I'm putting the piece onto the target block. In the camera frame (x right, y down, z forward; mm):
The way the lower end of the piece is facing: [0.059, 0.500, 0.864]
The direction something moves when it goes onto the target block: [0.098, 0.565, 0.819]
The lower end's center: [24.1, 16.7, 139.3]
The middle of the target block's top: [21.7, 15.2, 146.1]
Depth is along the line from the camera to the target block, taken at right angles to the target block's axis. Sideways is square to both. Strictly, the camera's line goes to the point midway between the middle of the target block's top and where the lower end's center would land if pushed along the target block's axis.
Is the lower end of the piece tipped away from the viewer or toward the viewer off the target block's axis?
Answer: away
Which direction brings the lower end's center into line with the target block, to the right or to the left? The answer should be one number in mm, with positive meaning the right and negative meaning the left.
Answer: -3.5
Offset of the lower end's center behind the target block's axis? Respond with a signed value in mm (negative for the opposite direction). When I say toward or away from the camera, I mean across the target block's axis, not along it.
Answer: -4.7
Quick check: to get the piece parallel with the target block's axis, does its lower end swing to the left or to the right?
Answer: right
